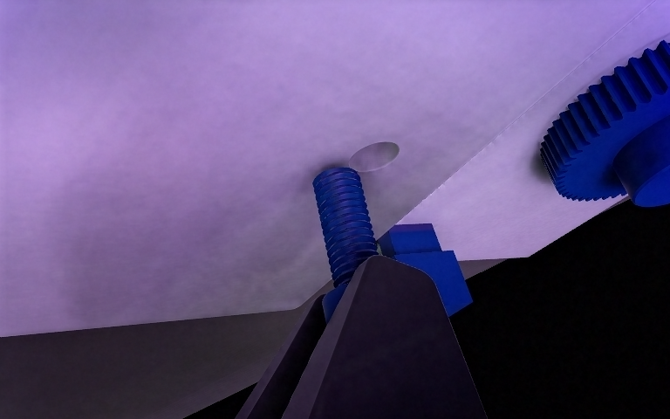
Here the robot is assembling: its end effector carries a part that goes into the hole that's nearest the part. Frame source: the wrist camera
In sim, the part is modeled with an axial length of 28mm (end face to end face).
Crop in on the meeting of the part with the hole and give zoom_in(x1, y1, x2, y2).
zoom_in(240, 70, 460, 290)
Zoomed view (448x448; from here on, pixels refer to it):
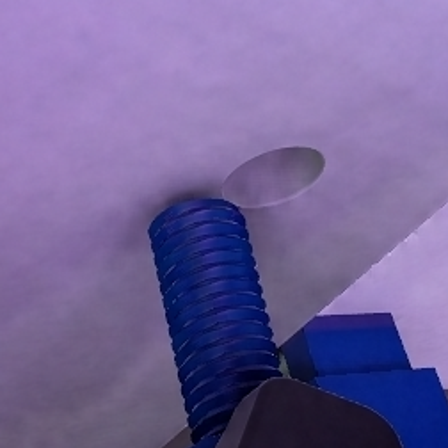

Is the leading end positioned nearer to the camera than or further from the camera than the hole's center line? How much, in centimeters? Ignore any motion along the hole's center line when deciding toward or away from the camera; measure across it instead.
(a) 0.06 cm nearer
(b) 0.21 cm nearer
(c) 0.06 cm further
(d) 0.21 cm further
b

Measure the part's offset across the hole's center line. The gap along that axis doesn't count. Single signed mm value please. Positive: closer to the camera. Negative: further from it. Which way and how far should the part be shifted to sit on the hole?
-2.1

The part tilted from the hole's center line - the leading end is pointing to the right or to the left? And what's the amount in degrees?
3° right

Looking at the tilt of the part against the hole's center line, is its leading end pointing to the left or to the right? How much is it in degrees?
3° right

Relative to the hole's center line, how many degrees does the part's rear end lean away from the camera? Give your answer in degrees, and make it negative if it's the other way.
-1

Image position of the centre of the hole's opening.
(273, 179)

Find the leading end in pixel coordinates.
(195, 222)

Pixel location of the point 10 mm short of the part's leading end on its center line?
(222, 330)

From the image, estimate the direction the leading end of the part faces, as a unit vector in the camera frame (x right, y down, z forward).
[-0.21, -0.88, 0.43]

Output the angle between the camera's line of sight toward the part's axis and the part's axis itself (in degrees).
62

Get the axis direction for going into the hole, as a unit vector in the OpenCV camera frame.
[-0.27, -0.87, 0.42]

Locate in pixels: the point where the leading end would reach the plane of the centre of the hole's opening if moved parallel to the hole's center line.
(187, 196)
